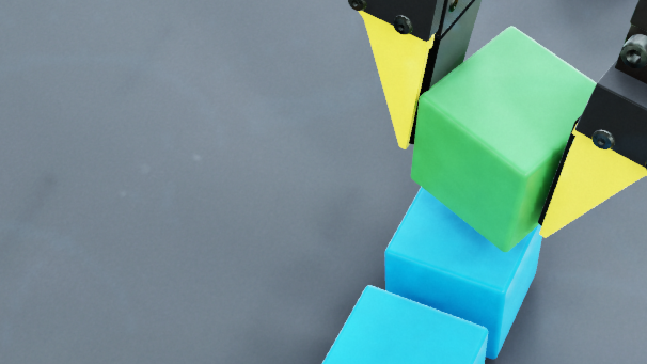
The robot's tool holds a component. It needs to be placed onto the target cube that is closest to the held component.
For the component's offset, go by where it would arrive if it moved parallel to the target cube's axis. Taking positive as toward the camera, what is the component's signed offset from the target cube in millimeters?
-8.0 mm
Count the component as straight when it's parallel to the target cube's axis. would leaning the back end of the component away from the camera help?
yes
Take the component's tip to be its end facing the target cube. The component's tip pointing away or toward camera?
away
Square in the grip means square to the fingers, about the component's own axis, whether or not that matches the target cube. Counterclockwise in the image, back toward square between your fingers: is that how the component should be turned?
Yes
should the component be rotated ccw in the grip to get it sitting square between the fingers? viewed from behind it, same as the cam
yes
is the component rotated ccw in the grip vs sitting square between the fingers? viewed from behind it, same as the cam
no
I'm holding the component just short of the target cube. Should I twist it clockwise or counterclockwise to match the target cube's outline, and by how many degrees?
Counterclockwise, 20 degrees.
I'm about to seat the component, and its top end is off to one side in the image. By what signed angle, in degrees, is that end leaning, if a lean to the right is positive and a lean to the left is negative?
4°
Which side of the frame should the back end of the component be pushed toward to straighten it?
Left
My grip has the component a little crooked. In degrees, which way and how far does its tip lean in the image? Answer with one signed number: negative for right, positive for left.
4°
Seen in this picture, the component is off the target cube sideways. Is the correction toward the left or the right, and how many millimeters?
Toward the left, 6.4 mm
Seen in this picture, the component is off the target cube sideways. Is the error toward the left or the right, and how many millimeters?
Toward the right, 6.4 mm
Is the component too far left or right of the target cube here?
right
